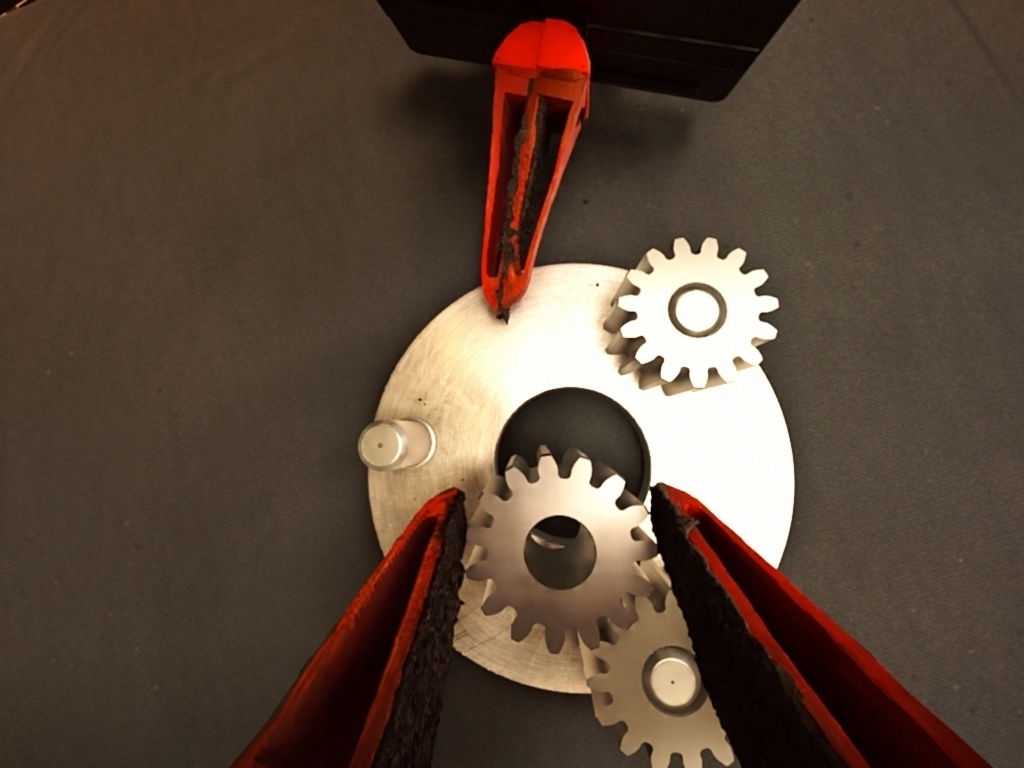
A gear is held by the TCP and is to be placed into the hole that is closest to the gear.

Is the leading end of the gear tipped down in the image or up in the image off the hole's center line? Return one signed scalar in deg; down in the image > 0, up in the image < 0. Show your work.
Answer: Leading end at (553, 520)
20 mm back along its center line: (558, 544)
If it were straight, that would be at (556, 540)
The difference has a component of 3.7 px down in the image
At about 4.52 px/mm, that's 3.7 / 4.52 = 0.8 mm
Its back end leans asin(0.8 / 20) = 2° that way, so its leading end points up in the image
Answer: -2
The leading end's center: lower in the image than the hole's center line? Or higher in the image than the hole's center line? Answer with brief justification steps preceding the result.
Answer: Leading end at (553, 520), hole at (571, 464)
Gap along the axis ≈ 15.8 mm
Pushed straight in, it lands at (552, 509)
Its miss has a component of 45.1 px down in the image
Scale that way ≈ 3.16 px/mm
Offset = 45.1 / 3.16 = 14.3 mm
Answer: Lower
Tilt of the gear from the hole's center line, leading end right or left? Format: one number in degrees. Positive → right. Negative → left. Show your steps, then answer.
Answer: Leading end at (553, 520)
20 mm back along its center line: (558, 544)
If it were straight, that would be at (556, 540)
The difference has a component of 2.2 px right
At about 4.37 px/mm, that's 2.2 / 4.37 = 0.5 mm
Its back end leans asin(0.5 / 20) = 1° that way, so its leading end points left
Answer: -1
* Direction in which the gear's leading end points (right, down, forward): [0.05, 0.08, 1.00]
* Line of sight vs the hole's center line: 6 deg
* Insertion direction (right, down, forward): [0.08, 0.12, 0.99]
